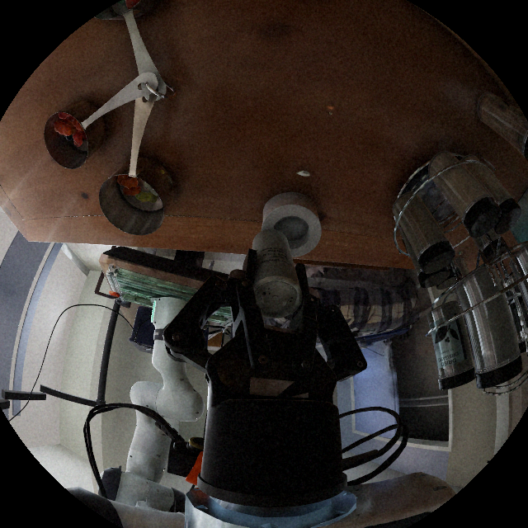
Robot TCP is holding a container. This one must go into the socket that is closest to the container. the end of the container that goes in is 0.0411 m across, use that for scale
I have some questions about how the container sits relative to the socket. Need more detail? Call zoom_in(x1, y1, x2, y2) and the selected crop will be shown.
zoom_in(180, 190, 340, 350)
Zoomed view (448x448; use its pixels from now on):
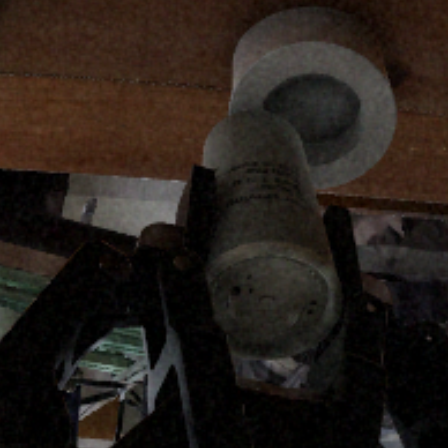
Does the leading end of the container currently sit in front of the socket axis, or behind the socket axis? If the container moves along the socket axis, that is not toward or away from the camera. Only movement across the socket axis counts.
behind
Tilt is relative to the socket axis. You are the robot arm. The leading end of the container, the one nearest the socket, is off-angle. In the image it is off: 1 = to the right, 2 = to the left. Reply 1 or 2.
2
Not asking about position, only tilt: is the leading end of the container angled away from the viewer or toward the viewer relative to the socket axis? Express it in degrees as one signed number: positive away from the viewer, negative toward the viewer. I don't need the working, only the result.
6.9
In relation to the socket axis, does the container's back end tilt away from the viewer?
no
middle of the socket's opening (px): (312,121)
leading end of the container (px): (253,154)
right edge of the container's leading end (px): (302,154)
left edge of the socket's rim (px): (259,119)
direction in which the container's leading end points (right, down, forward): [-0.02, -0.52, 0.85]
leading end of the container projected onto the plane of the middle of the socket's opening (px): (253,148)
